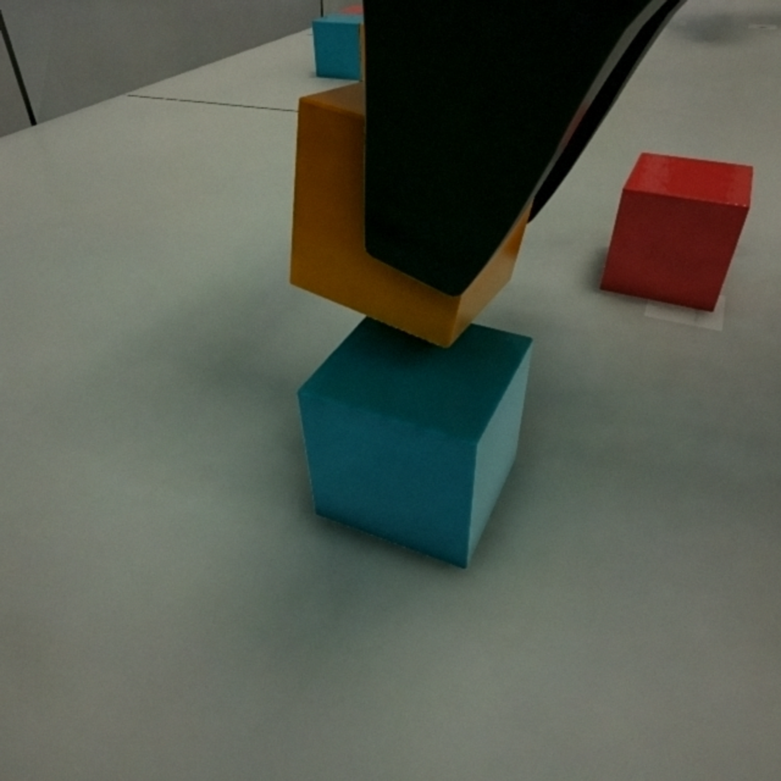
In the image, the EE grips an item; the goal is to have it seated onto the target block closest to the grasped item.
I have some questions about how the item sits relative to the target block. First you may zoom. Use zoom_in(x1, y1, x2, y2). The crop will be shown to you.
zoom_in(110, 90, 580, 560)
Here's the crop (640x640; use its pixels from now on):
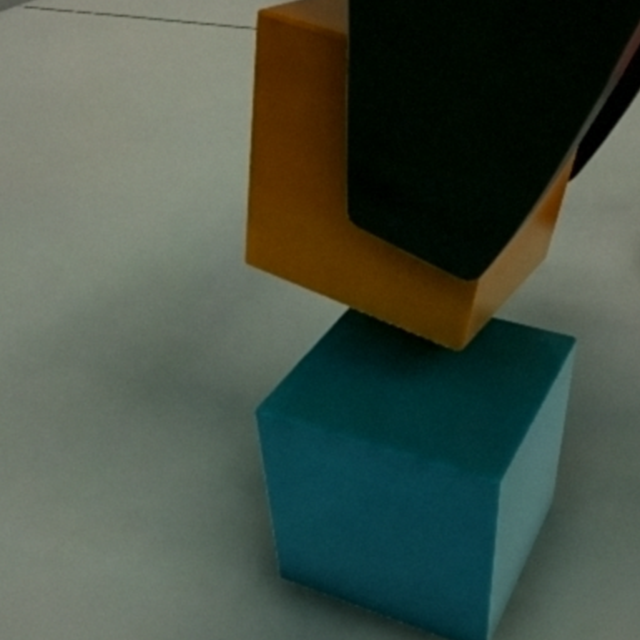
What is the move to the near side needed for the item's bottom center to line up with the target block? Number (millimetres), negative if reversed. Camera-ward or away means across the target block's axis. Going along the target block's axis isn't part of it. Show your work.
Bottom at (402, 261), target block at (423, 369)
Gap along the axis ≈ 8.4 mm
Pushed straight on, it lands at (402, 303)
Its miss has a component of 65.9 px to the far side
Scale that way ≈ 3.24 px/mm
Offset = 65.9 / 3.24 = 20.3 mm
=> 20.3
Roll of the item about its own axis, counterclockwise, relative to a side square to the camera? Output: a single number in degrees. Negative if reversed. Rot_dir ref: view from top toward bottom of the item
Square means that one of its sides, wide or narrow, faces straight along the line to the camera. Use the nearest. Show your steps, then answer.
Across its bottom, its midline runs from (305, 224) to (507, 302)
Square to the camera, that would run from (289, 241) to (515, 281)
So it's rolled about 22° clockwise
=> -22
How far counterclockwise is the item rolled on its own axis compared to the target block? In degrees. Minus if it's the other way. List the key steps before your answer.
Across its bottom, its midline runs from (305, 224) to (507, 302)
Matched to the target block, that would run from (302, 226) to (509, 299)
So it's rolled about 3° clockwise
=> -3
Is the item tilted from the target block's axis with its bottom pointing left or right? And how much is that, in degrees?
Left, 9°
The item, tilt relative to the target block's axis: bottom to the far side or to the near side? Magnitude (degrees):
Near side, 1°
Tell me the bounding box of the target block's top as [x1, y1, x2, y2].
[250, 284, 579, 483]
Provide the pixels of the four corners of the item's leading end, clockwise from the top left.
(240, 264), (358, 191), (546, 259), (460, 354)
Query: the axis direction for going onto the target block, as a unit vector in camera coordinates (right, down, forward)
[0.02, 0.78, 0.62]
